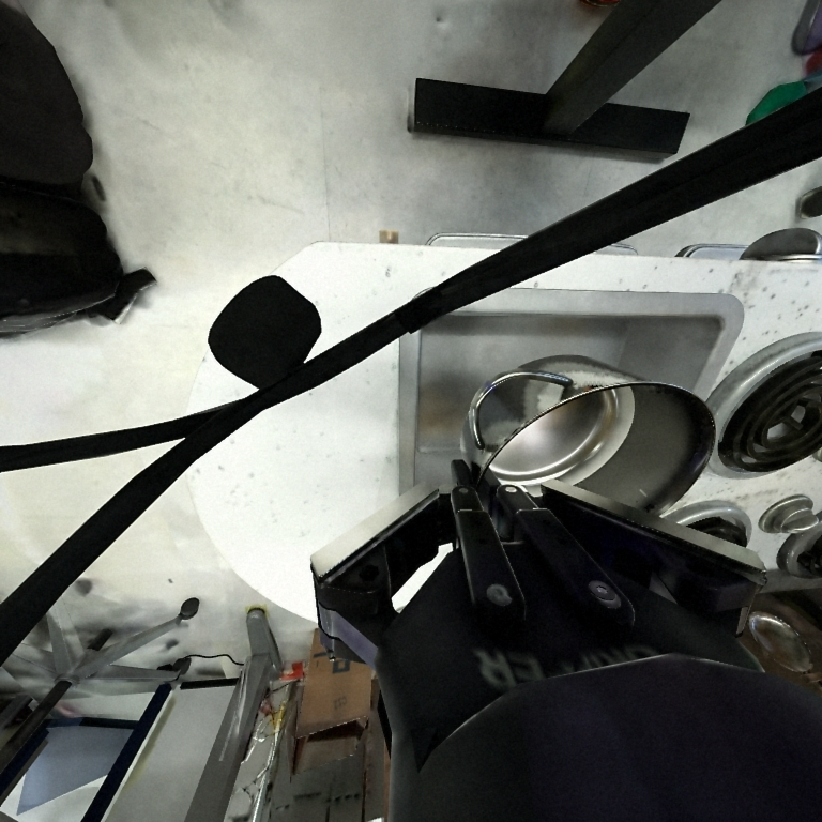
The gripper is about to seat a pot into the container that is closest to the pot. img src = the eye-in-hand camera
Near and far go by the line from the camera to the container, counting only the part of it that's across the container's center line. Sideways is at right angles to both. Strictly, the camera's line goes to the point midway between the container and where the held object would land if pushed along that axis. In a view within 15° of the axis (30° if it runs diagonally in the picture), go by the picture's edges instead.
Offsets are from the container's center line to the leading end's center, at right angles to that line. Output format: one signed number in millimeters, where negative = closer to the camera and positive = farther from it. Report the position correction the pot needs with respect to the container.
19.1

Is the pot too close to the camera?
Yes.

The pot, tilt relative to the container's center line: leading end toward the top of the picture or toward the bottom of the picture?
Up

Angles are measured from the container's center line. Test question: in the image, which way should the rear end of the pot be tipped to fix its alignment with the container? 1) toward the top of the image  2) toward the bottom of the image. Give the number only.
1

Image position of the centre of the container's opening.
(555, 418)

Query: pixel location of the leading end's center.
(535, 426)

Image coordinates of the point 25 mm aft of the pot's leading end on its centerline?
(553, 447)

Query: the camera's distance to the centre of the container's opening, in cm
24.1 cm

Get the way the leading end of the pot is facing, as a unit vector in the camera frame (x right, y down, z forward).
[-0.07, -0.51, 0.86]

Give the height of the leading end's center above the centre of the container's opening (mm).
12.2

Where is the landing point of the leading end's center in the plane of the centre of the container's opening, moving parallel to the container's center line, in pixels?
(527, 419)

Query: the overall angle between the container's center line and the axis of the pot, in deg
7
